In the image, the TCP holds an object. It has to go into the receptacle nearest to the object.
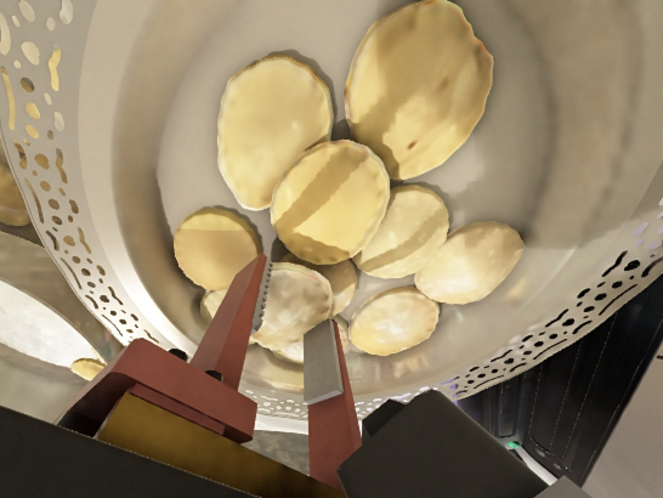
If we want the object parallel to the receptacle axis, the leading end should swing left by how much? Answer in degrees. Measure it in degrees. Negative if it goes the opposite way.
-5
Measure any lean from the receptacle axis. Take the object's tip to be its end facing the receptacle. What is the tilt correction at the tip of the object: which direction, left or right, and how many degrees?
Right, 5°
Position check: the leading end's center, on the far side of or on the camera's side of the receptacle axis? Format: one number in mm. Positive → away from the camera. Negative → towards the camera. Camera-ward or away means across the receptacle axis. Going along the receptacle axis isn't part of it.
26.6
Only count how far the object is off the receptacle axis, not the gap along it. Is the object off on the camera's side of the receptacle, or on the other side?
the other side
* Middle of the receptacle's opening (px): (341, 248)
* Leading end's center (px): (281, 309)
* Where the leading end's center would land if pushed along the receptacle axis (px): (281, 302)
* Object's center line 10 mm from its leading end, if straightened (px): (280, 321)
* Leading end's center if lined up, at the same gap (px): (343, 254)
